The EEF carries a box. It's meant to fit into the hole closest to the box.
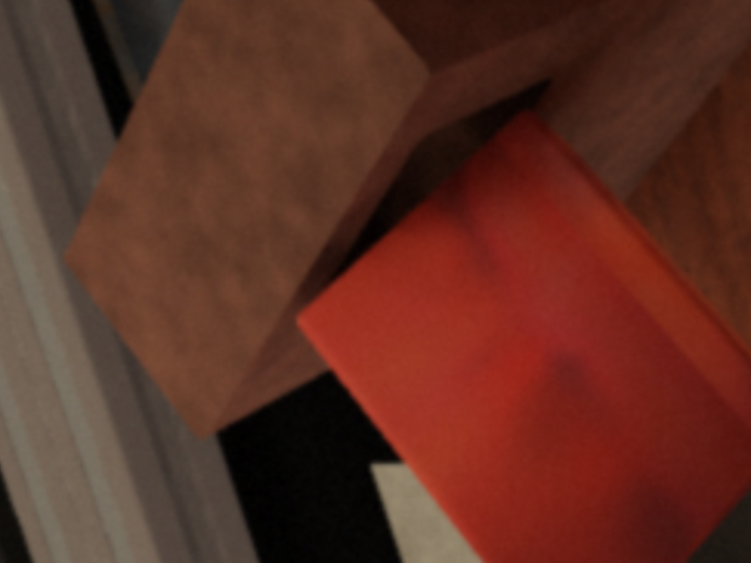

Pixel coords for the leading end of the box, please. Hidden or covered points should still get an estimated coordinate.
(432, 224)
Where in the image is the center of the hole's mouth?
(423, 206)
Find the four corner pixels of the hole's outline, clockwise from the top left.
(421, 136), (556, 74), (424, 265), (296, 332)
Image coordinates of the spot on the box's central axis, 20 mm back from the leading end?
(564, 393)
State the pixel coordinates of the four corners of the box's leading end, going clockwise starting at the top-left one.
(284, 311), (523, 101), (569, 143), (347, 338)
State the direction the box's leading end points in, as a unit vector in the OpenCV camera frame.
[-0.60, -0.70, 0.39]
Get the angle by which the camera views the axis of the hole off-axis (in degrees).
75
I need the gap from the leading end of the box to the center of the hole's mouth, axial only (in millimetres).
2.6
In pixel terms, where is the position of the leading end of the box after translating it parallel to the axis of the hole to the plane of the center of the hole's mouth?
(414, 203)
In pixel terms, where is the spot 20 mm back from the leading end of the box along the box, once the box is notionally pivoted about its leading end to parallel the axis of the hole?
(572, 395)
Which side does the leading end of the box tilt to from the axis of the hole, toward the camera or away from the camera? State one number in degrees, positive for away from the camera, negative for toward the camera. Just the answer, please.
8
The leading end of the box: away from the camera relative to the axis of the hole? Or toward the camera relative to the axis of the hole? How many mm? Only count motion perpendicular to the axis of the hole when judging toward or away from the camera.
2.6 mm toward
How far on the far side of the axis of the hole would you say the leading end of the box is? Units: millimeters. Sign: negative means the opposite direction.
-2.6
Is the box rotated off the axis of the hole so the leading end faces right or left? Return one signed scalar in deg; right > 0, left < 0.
1
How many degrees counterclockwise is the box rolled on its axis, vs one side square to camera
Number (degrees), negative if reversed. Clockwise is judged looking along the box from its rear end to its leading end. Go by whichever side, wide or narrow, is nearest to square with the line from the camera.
8
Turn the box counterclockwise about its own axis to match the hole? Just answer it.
yes
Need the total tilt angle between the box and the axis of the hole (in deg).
8
